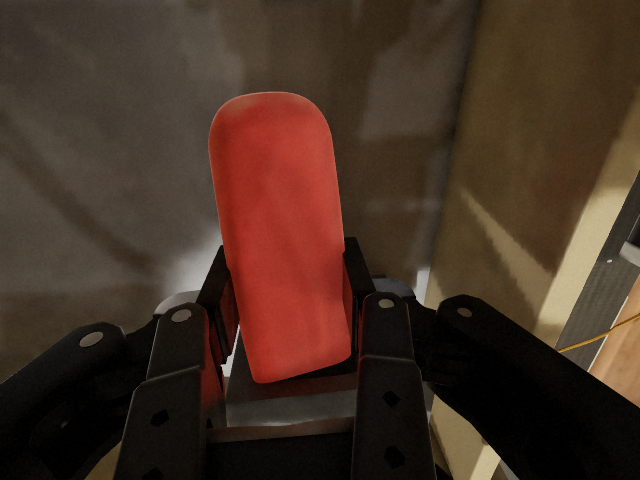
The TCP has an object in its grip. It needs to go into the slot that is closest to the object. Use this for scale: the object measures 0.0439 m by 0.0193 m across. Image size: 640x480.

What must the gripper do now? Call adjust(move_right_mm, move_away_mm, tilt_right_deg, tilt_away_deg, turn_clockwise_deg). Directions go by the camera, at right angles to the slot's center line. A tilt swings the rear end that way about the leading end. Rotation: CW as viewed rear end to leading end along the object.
adjust(4.4, -0.5, 1, 0, 11)

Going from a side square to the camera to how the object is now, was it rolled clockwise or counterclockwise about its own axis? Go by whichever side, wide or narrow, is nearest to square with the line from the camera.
Counterclockwise

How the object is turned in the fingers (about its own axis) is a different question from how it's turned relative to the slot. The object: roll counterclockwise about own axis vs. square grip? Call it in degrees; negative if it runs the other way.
12

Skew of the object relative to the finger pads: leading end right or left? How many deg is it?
3 degrees right
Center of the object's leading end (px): (300, 356)
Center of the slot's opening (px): (310, 357)
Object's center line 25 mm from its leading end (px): (294, 313)
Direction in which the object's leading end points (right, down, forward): [0.07, 0.88, 0.47]
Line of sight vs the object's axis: 41 degrees
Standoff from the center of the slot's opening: 1 mm
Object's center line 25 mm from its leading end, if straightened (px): (295, 313)
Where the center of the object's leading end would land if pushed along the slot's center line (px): (301, 357)
